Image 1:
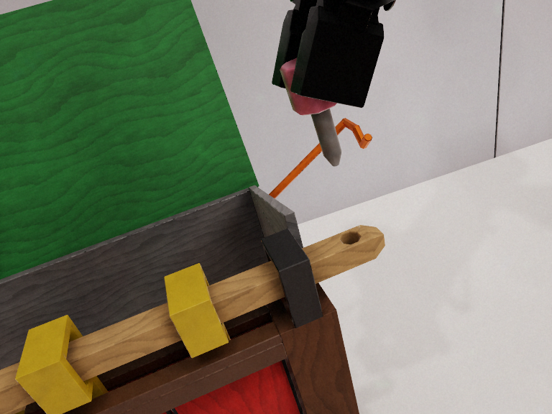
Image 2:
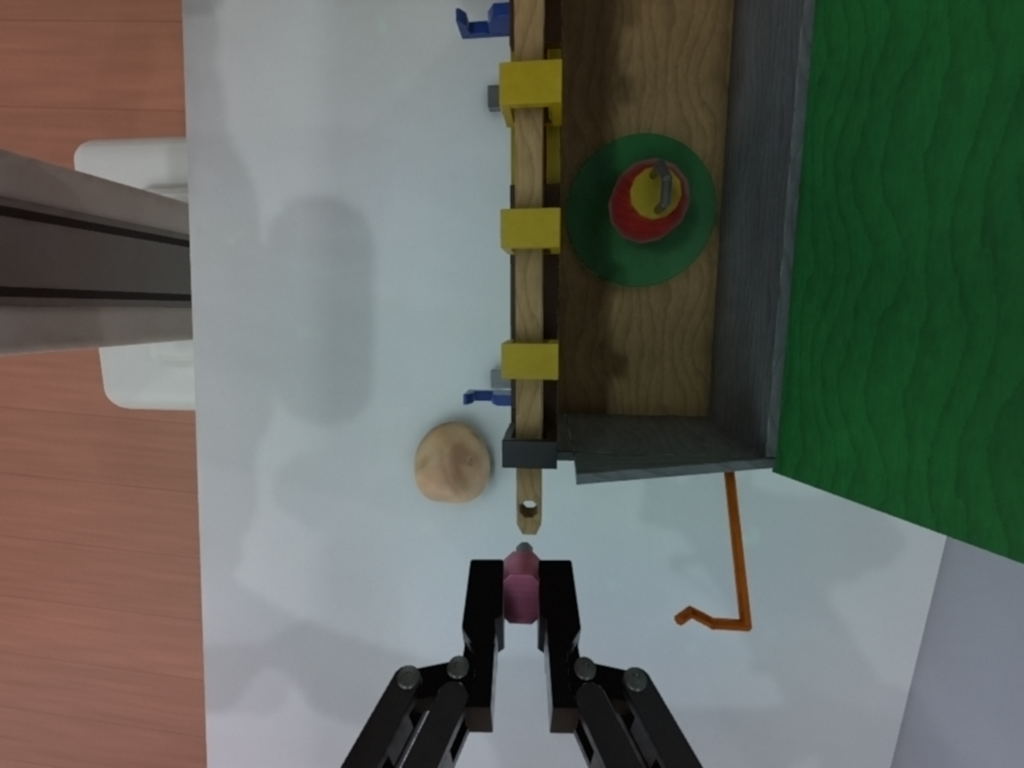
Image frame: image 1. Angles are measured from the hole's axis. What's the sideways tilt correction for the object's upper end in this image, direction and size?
Right, 6°
